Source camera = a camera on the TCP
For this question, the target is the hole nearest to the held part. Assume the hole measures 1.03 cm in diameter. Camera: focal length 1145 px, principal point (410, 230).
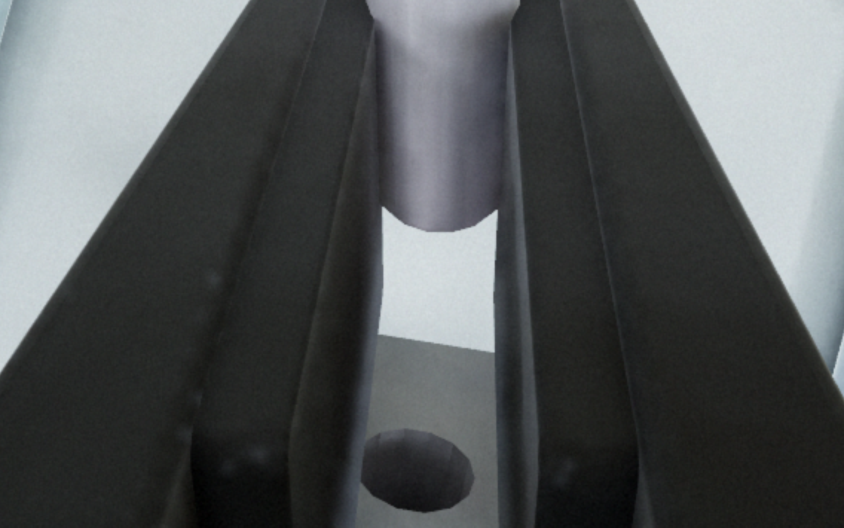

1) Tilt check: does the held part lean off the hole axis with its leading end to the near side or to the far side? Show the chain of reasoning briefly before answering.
If it were straight, the held part would be seen about 62° from end-on
It's seen about 53° from end-on
Its back end leans 62 - 53 = 9° to the near side, so its leading end points to the far side
Final answer: Far side

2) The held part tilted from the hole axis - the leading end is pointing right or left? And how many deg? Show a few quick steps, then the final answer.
Leading end at (440, 199)
10 mm back along its center line: (442, 68)
If it were straight, that would be at (467, 58)
The difference has a component of 22.4 px left
At about 16.24 px/mm, that's 22.4 / 16.24 = 1.4 mm
Its back end leans asin(1.4 / 10) = 8° that way, so its leading end points right
Final answer: Right, 8 degrees

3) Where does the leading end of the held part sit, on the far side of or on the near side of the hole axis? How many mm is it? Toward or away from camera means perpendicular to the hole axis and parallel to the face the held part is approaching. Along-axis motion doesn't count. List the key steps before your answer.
Leading end at (440, 199), hole at (414, 468)
Gap along the axis ≈ 29.1 mm
Pushed straight in, it lands at (380, 520)
Its miss has a component of 57.6 px to the near side
Scale that way ≈ 8.47 px/mm
Offset = 57.6 / 8.47 = 6.8 mm
Final answer: Near side, 6.8 mm

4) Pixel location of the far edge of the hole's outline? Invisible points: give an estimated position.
(421, 430)
